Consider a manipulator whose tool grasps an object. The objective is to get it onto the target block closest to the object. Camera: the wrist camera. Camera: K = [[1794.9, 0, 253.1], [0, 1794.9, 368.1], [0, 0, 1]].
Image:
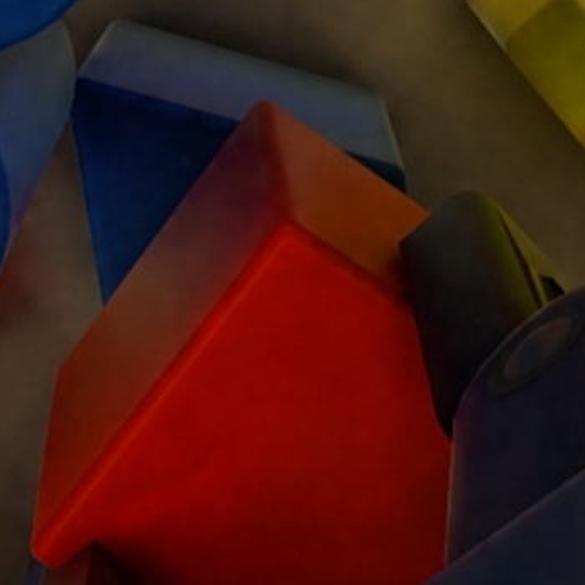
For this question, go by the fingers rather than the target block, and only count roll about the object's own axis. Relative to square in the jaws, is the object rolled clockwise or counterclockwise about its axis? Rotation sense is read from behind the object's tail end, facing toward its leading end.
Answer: counterclockwise
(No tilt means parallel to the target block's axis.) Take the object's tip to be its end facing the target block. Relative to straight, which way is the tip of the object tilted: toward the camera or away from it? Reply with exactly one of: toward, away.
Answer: toward
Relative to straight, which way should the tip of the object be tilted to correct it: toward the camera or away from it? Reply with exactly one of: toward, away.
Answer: away
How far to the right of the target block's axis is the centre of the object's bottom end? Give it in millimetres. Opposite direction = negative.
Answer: 3.3
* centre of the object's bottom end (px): (305, 339)
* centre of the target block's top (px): (265, 294)
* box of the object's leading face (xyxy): [53, 88, 562, 567]
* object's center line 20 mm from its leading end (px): (307, 430)
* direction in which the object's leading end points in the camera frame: [0.02, -0.34, 0.94]
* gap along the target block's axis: 13.3 mm
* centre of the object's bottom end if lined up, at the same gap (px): (264, 339)
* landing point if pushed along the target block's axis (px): (303, 294)
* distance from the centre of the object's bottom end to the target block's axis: 3.3 mm
